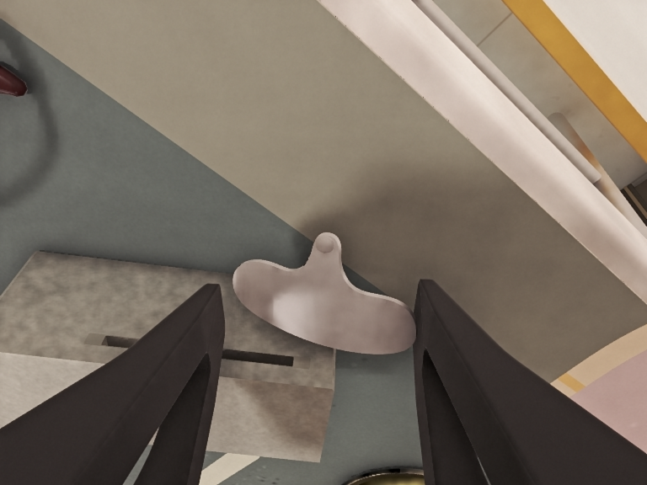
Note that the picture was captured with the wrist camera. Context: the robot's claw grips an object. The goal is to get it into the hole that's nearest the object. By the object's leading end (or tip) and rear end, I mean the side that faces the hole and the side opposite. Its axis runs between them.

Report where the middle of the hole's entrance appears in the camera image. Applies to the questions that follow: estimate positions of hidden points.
x=198, y=351
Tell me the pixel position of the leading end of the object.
x=314, y=341
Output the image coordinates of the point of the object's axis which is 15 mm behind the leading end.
x=322, y=285
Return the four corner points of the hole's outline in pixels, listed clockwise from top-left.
x=105, y=335, x=294, y=356, x=292, y=366, x=100, y=345
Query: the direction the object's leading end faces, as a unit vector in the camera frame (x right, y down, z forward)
[-0.11, 0.89, 0.43]
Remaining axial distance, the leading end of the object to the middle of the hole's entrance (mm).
8.7 mm
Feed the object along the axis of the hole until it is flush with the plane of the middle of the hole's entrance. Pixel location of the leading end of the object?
x=311, y=366
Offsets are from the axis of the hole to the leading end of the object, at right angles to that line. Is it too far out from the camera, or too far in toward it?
Too far in toward the camera, 3.4 mm.
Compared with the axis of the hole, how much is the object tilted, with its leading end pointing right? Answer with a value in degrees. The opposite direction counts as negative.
0
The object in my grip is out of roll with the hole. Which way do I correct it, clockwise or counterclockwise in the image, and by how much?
Counterclockwise, by 20°.
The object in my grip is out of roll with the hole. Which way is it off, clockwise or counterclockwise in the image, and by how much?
Clockwise, by 20°.
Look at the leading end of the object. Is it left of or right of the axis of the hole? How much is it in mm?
26.6 mm right
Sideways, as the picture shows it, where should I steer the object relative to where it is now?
Further left
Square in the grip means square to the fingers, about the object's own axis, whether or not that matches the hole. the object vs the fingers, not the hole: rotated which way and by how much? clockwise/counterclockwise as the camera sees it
clockwise, 20°
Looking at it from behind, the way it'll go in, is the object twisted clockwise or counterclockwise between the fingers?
clockwise
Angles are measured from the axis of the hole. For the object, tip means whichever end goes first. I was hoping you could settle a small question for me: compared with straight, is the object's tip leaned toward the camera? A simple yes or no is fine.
Yes
